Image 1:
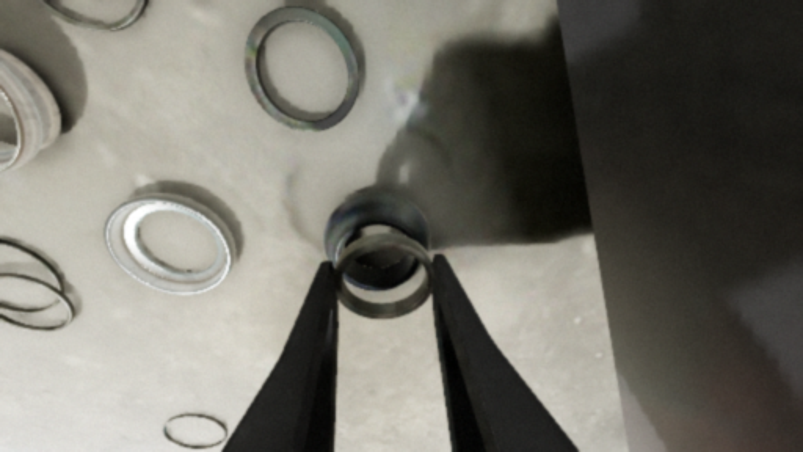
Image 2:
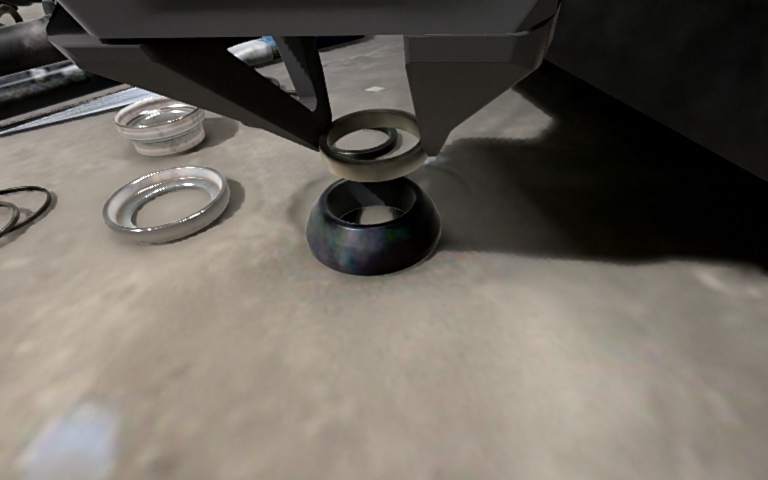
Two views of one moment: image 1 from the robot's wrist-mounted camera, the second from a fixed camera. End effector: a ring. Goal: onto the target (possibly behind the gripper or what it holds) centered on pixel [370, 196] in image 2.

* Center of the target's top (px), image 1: (378, 258)
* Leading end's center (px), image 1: (384, 273)
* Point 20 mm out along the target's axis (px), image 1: (379, 289)
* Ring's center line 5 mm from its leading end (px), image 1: (384, 282)
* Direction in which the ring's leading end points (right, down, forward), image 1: [-0.09, -0.52, 0.85]
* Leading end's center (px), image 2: (375, 150)
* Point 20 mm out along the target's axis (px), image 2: (365, 142)
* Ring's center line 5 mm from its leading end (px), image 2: (374, 136)
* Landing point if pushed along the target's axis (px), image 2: (378, 191)
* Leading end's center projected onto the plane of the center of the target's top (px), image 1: (383, 250)
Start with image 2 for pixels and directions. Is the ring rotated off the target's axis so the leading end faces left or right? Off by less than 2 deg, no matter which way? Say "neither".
neither
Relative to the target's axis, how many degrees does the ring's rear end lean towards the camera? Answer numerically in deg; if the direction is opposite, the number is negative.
4
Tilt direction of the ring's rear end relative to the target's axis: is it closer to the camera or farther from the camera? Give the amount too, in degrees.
Closer, 4 deg
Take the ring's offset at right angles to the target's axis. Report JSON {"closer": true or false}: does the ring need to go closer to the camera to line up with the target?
{"closer": true}
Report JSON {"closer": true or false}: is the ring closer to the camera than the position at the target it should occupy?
{"closer": false}
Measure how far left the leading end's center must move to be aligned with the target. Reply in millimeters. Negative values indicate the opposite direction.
3.0
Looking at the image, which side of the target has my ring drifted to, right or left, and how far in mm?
Right, 3.0 mm
